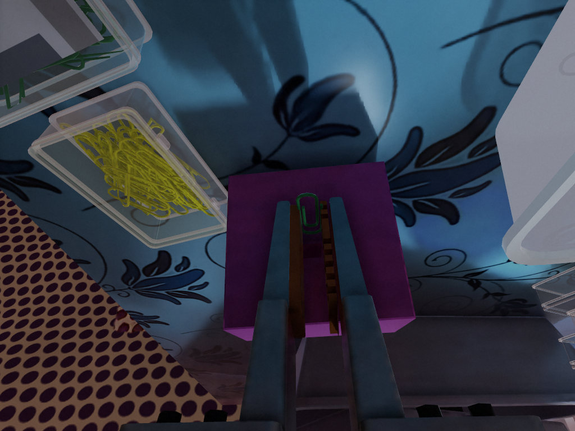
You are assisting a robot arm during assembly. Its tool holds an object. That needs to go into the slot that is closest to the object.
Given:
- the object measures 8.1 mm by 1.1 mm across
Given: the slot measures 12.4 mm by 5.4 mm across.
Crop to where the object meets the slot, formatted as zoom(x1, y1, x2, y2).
zoom(270, 190, 370, 290)
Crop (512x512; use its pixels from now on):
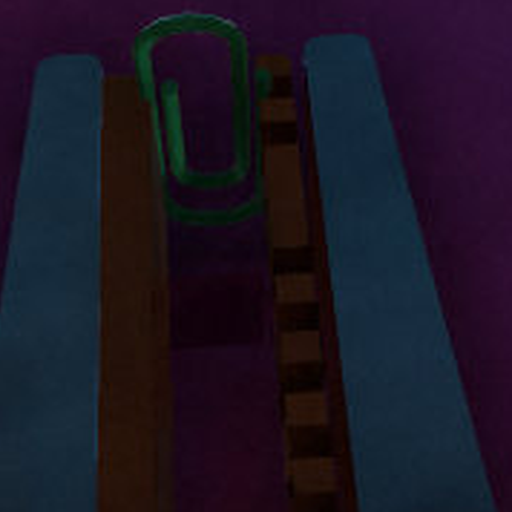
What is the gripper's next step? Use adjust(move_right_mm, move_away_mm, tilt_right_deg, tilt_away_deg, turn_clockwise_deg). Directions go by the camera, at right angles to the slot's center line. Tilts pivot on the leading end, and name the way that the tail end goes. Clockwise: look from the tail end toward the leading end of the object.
adjust(-2.8, -6.1, -1, -1, -2)
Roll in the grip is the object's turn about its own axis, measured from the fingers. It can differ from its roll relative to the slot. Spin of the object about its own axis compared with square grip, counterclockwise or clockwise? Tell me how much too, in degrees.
clockwise, 1°
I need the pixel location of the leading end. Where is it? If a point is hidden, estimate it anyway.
(214, 221)
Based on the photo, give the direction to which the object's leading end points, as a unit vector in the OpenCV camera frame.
[0.09, 0.44, 0.89]
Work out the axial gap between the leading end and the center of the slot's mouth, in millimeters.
1 mm
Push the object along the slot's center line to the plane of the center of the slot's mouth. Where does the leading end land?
(215, 228)
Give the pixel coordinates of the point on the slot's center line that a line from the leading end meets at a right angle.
(184, 306)
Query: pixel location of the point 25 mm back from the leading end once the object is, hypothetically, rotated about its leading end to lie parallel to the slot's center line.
(198, 58)
